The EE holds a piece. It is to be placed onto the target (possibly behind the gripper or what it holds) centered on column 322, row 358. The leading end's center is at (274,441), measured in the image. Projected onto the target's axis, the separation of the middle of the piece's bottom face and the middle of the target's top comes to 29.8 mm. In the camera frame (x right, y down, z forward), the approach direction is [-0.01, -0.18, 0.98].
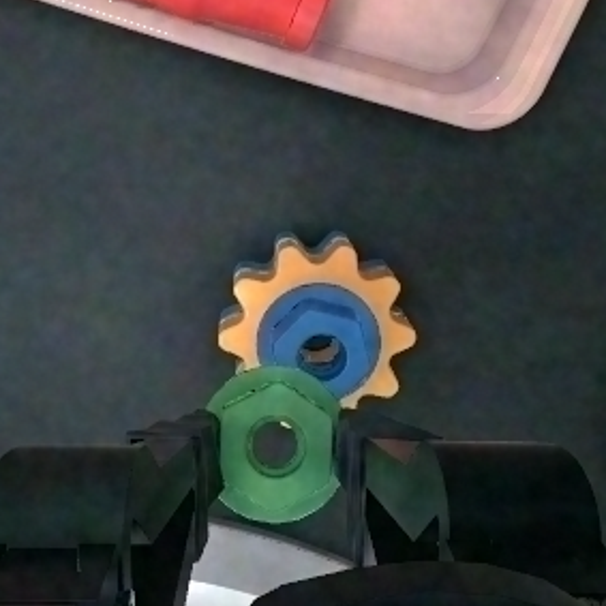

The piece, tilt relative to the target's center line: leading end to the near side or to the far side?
Far side

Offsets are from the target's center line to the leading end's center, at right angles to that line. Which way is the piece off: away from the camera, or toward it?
away
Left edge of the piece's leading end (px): (199,453)
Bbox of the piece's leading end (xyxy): [199, 365, 349, 520]
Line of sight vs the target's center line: 21°
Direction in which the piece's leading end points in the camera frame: [-0.01, 0.20, 0.98]
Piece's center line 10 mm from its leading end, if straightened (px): (275,462)
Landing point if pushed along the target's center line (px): (270,390)
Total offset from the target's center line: 16.0 mm
